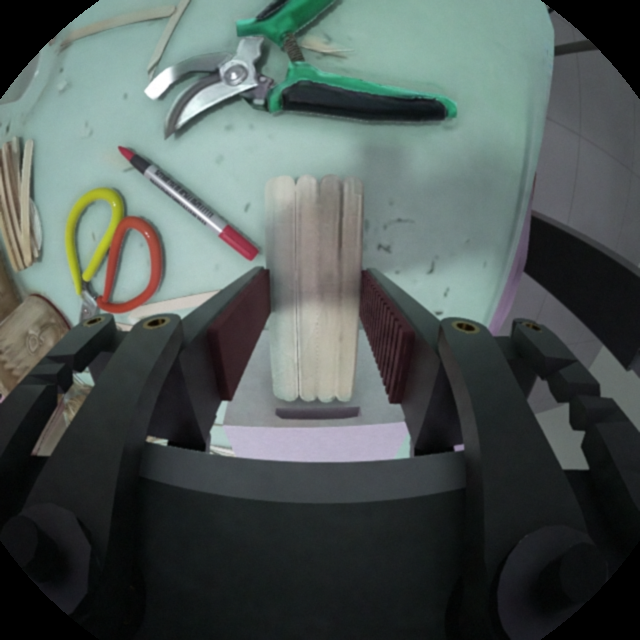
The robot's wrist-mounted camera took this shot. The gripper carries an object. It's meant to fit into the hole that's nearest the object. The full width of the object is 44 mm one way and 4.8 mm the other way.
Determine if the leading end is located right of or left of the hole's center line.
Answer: left
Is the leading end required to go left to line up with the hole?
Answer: no
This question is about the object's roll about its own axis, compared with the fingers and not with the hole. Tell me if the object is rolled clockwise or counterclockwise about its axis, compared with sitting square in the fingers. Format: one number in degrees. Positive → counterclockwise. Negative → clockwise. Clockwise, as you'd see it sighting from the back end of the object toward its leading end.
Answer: 0
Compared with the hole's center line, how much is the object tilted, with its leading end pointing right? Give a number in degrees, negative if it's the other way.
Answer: 2
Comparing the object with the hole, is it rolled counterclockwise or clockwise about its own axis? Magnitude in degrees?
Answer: clockwise, 3 degrees
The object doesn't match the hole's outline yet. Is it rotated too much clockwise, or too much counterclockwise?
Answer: It's rotated too much clockwise.
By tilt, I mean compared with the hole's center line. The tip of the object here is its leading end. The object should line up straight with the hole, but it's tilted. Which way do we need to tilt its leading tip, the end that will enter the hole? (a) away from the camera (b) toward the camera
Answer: a
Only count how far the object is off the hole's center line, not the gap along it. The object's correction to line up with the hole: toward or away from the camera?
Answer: Toward
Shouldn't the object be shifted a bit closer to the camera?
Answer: Yes
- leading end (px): (313, 399)
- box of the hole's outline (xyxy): [275, 406, 362, 419]
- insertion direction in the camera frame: [-0.03, 0.82, 0.57]
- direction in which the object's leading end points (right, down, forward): [-0.01, 0.95, 0.32]
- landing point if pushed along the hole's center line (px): (313, 403)
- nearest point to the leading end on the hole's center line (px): (318, 410)
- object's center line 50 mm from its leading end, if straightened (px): (315, 326)
